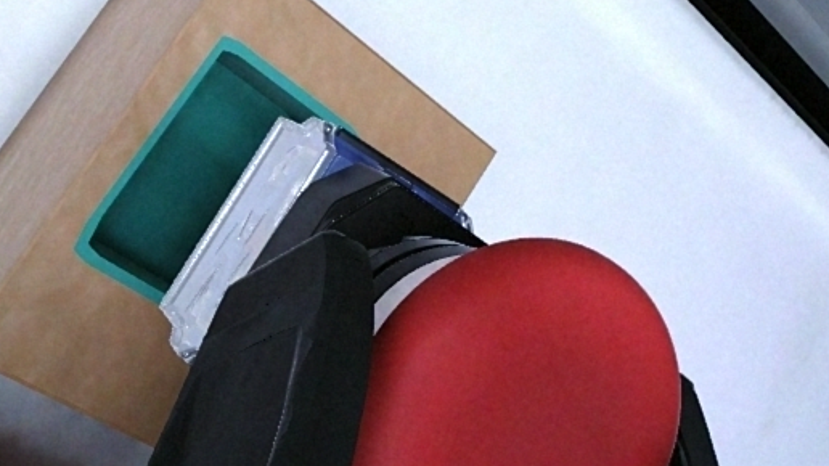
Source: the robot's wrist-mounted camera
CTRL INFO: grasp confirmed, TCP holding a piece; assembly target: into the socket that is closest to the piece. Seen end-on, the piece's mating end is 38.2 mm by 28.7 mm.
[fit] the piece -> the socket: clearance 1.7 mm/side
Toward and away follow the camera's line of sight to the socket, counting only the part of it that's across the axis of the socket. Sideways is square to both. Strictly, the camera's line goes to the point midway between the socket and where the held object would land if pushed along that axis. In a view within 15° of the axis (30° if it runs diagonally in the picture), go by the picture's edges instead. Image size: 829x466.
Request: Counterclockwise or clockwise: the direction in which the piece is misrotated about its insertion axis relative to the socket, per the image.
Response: counterclockwise
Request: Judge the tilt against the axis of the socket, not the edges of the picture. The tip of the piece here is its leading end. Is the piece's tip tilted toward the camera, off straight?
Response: No.
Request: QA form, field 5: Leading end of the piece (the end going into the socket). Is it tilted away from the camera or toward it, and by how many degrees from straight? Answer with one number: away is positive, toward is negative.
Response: 6°
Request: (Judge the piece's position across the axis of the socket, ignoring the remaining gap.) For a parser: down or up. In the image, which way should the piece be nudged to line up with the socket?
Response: up
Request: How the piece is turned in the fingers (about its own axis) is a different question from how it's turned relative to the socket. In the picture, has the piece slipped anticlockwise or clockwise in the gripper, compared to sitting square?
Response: clockwise
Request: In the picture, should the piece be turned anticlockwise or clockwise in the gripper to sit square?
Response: anticlockwise
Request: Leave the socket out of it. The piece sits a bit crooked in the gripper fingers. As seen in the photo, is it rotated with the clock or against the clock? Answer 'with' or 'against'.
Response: with
